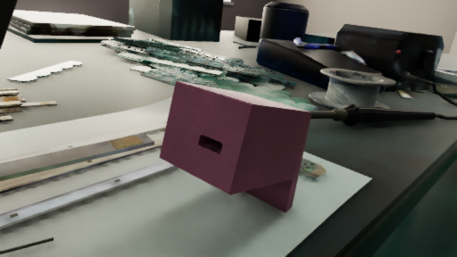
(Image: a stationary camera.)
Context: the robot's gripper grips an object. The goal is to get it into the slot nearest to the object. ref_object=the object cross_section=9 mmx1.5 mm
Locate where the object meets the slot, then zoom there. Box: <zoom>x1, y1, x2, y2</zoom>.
<zoom>50, 50, 250, 250</zoom>
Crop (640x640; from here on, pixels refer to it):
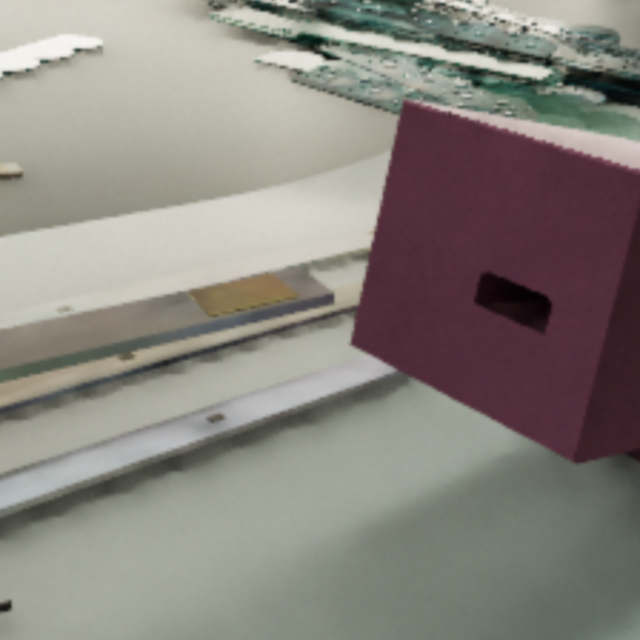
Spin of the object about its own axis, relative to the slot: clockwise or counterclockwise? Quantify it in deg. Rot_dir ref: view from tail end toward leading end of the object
0°
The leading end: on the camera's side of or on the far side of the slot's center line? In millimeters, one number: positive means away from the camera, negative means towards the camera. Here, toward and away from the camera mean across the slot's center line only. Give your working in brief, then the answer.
Leading end at [316, 284], slot at [512, 301]
Gap along the axis ≈ 24.4 mm
Pushed straight in, it lands at [466, 282]
Its miss has a component of 45.7 px away from the camera
Scale that way ≈ 5.96 px/mm
Offset = 45.7 / 5.96 = 7.7 mm
=> 7.7
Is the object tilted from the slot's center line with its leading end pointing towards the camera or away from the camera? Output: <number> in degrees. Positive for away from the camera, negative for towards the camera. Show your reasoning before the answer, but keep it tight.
If it were straight, the object would be seen about 50° from end-on
It's seen about 68° from end-on
Its tail end leans 68 - 50 = 18° away from the camera, so its leading end points towards the camera
=> -18
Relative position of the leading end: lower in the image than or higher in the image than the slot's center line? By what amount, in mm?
Higher, 2.5 mm
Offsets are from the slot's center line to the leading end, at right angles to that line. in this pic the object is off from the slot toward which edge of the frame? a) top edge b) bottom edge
a
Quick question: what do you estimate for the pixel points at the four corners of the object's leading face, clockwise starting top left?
[299, 266], [334, 292], [334, 304], [299, 277]
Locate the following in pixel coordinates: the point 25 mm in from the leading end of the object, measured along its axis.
[75, 338]
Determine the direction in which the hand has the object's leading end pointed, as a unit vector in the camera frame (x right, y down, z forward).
[0.79, -0.19, 0.58]
